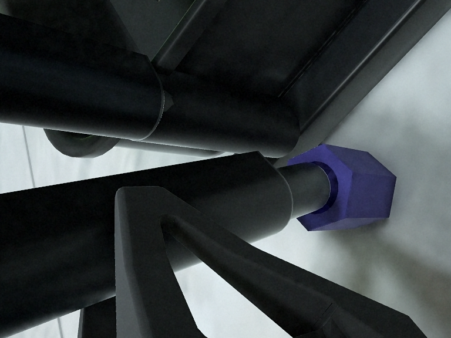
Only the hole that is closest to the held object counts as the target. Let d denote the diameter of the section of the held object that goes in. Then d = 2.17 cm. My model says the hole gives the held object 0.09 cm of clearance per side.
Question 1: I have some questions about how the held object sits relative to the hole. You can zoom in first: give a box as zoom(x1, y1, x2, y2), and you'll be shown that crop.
zoom(190, 100, 380, 290)
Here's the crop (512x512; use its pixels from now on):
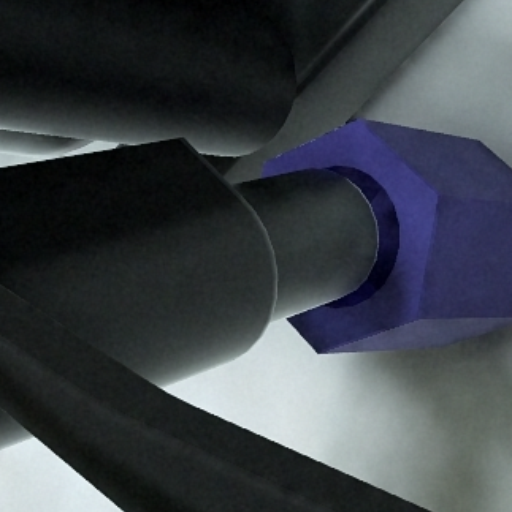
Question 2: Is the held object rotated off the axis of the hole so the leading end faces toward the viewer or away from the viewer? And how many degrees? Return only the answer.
Away, 1°
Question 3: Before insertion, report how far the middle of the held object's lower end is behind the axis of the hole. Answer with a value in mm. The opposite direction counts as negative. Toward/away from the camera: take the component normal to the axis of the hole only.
-0.5
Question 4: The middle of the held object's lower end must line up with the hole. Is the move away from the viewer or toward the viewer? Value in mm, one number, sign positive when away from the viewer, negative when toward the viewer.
+0.5
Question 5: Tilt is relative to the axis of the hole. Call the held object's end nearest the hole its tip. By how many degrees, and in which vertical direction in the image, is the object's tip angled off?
11° up
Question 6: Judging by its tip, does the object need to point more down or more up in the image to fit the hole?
down
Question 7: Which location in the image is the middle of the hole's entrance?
[336, 236]
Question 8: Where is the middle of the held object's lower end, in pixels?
[322, 232]
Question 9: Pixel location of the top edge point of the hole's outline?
[340, 165]
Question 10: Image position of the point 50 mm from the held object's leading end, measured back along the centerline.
[123, 290]
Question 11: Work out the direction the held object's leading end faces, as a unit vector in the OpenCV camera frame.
[0.66, -0.13, 0.74]
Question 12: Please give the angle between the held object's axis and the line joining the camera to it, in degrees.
33°
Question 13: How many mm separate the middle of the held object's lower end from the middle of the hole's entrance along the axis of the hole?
5.0 mm
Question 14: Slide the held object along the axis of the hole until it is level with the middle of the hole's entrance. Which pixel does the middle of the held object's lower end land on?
[339, 234]
